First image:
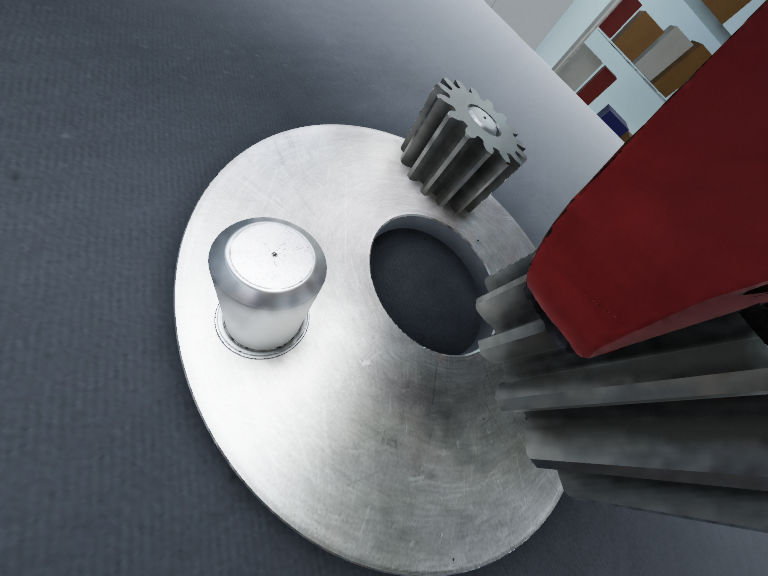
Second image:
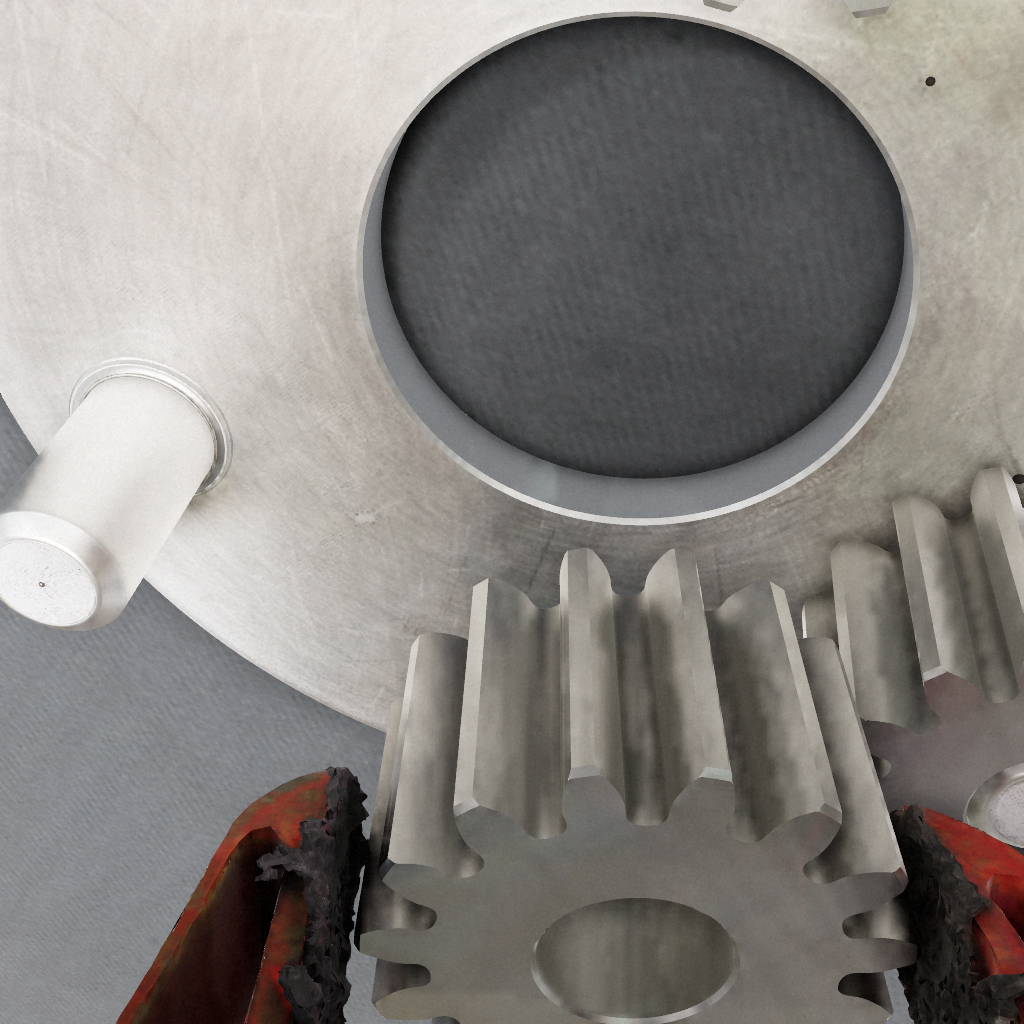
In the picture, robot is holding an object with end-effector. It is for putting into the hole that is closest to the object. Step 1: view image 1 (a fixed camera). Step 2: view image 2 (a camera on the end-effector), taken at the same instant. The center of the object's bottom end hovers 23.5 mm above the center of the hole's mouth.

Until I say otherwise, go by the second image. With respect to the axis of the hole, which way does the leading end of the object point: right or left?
left
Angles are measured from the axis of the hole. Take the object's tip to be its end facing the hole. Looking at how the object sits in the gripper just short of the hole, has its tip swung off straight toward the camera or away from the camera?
Its tip has swung 3.3° away from the camera.
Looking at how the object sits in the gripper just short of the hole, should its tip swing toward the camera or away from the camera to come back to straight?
Its tip should swing 3.3° toward the camera.
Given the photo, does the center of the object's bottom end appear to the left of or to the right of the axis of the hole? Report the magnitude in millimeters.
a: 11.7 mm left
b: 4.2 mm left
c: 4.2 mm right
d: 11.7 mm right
c
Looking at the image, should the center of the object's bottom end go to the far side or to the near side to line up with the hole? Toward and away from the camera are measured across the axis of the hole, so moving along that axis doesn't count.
near side
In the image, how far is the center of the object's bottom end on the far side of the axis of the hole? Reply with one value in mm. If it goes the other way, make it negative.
31.3
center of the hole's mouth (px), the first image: [440, 277]
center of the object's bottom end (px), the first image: [546, 364]
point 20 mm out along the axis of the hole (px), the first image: [487, 243]
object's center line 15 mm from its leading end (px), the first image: [642, 345]
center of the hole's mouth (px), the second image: [627, 303]
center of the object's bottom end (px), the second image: [619, 727]
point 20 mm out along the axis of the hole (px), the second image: [609, 419]
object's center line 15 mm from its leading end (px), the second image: [627, 857]
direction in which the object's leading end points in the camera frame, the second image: [0.03, -0.56, 0.83]
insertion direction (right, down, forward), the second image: [0.15, -0.60, 0.79]
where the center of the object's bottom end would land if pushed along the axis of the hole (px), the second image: [636, 567]
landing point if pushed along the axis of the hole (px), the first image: [465, 377]
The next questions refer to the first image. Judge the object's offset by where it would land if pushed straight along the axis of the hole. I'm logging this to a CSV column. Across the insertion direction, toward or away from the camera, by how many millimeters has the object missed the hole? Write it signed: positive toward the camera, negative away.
9.7
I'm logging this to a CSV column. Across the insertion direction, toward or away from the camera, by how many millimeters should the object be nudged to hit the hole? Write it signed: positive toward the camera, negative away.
-9.7
